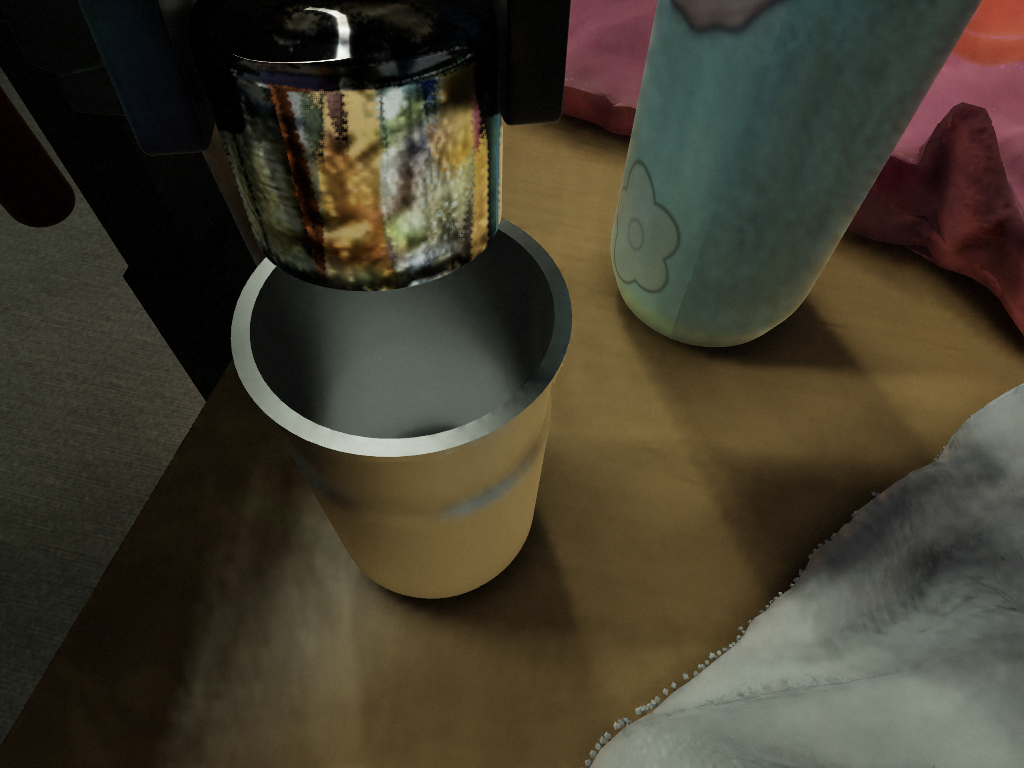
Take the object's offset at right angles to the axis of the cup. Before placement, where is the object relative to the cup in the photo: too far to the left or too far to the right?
It's too far to the left.
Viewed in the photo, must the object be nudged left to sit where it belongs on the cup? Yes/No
No
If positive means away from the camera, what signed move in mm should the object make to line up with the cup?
-5.3 mm
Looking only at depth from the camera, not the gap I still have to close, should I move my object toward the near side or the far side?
Toward the near side.
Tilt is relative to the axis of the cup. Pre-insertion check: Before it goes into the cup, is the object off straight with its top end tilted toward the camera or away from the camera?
Its top end is tilted 6.1° away from the camera.
